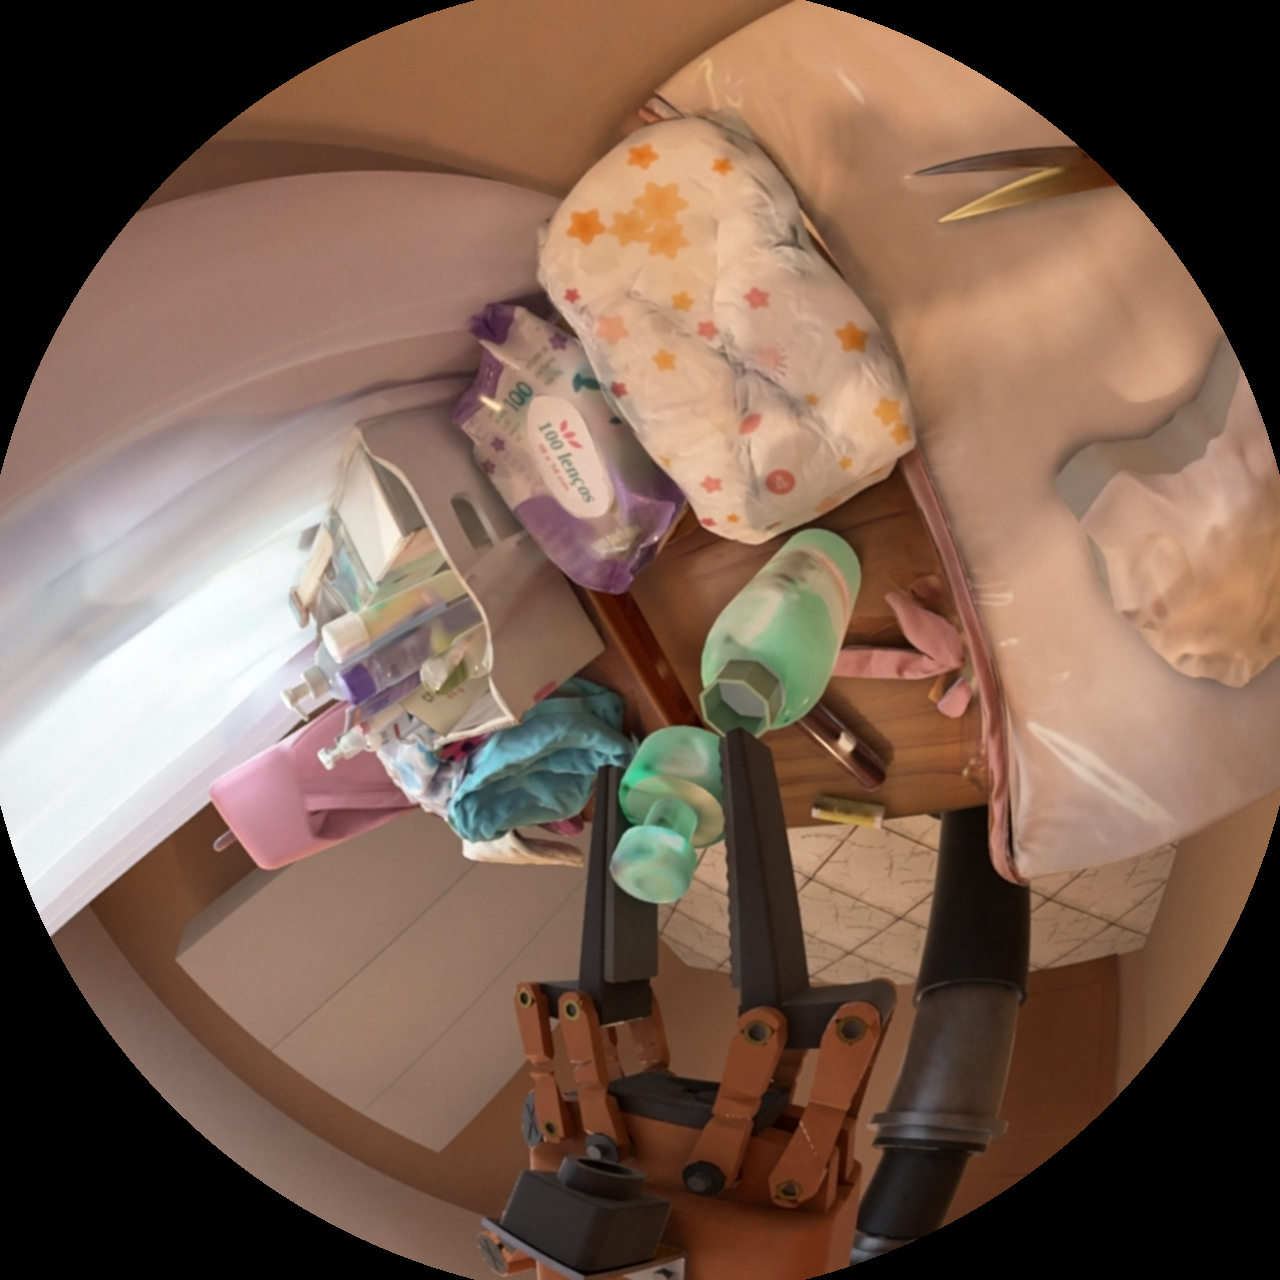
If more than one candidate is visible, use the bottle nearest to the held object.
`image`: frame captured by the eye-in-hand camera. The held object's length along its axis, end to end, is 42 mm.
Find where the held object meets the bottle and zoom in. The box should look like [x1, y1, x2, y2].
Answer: [540, 600, 870, 930]
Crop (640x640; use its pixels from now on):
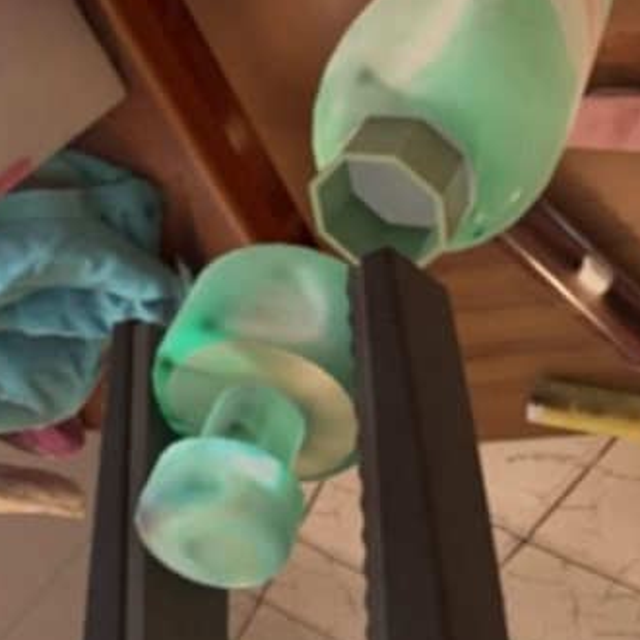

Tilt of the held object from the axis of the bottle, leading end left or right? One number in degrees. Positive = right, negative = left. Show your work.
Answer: Leading end at (293, 331)
30 mm back along its center line: (235, 479)
If it were straight, that would be at (191, 471)
The difference has a component of 39.7 px right
At about 7.61 px/mm, that's 39.7 / 7.61 = 5.2 mm
Its back end leans asin(5.2 / 30) = 10° that way, so its leading end points left
Final answer: -10

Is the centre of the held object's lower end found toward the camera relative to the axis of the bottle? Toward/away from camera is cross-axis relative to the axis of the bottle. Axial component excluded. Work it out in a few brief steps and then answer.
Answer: Leading end at (293, 331), bottle at (376, 215)
Gap along the axis ≈ 35.3 mm
Pushed straight on, it lands at (378, 206)
Its miss has a component of 8.7 px toward the camera
Scale that way ≈ 4.15 px/mm
Offset = 8.7 / 4.15 = 2.1 mm
Final answer: Yes

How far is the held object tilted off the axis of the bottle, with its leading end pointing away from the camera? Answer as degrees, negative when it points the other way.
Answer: 7

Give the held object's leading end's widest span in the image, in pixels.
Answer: 216

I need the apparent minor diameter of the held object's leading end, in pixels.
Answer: 156

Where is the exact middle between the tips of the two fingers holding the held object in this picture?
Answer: (277, 319)

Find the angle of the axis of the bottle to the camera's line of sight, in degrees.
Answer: 41

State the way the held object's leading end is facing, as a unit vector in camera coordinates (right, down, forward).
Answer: [0.33, -0.43, 0.84]
